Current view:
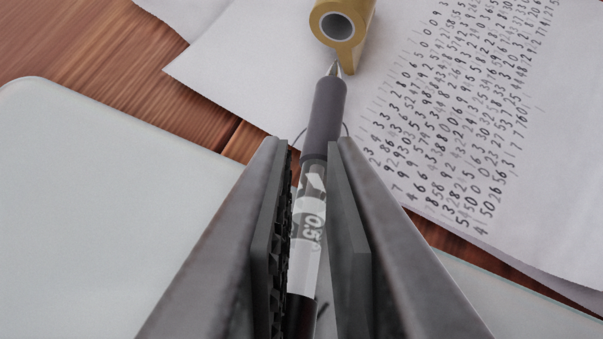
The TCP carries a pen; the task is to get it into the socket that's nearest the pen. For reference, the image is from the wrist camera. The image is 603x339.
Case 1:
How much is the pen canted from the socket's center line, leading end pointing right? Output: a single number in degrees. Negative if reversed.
-6
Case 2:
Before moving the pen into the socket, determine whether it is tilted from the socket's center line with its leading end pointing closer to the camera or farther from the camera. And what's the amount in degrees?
Farther, 12°
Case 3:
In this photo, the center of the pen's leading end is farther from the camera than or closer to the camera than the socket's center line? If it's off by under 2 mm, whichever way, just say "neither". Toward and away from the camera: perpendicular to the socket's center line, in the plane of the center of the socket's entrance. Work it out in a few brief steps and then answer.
Leading end at (336, 59), socket at (336, 27)
Gap along the axis ≈ 9.6 mm
Pushed straight in, it lands at (342, 41)
Its miss has a component of 11.2 px farther from the camera
Scale that way ≈ 1.88 px/mm
Offset = 11.2 / 1.88 = 6.0 mm
Answer: Farther
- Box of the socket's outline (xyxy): [321, 13, 352, 40]
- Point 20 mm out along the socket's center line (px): (322, 66)
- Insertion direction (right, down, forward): [0.31, -0.88, 0.36]
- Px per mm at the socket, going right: 2.5
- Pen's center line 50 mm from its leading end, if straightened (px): (296, 168)
